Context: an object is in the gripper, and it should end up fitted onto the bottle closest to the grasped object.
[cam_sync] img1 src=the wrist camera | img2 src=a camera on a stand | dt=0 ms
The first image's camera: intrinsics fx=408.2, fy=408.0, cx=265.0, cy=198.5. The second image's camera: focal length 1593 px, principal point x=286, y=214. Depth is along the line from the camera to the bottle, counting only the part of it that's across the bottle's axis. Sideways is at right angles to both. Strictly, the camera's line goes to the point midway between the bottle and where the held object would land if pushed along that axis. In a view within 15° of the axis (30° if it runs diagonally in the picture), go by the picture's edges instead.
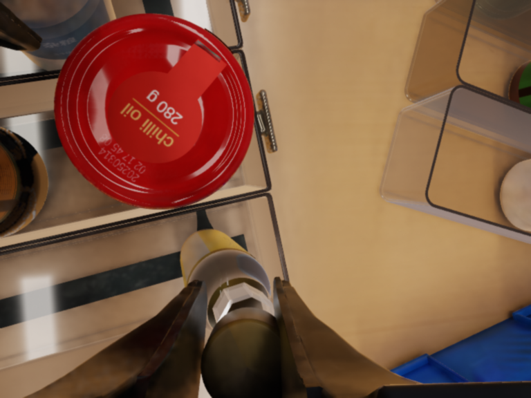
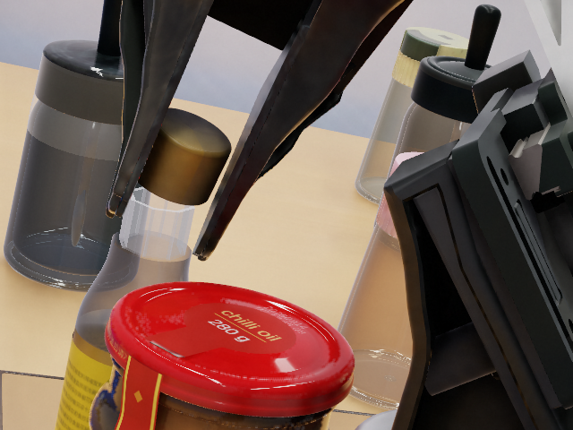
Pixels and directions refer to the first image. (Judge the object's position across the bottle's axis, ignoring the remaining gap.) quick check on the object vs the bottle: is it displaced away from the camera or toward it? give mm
away from the camera, 6 mm

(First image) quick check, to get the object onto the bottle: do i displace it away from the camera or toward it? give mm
toward the camera, 6 mm

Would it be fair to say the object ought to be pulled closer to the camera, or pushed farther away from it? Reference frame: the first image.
pulled

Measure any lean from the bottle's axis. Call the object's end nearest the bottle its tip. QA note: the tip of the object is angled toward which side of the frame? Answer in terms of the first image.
Right

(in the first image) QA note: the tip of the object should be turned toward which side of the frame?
Left

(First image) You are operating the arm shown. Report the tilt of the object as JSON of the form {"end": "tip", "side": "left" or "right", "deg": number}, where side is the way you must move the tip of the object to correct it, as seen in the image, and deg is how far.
{"end": "tip", "side": "left", "deg": 8}

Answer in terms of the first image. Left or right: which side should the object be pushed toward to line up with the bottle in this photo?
right

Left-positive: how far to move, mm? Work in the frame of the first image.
-4 mm

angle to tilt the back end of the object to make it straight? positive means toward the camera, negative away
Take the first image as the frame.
-11°
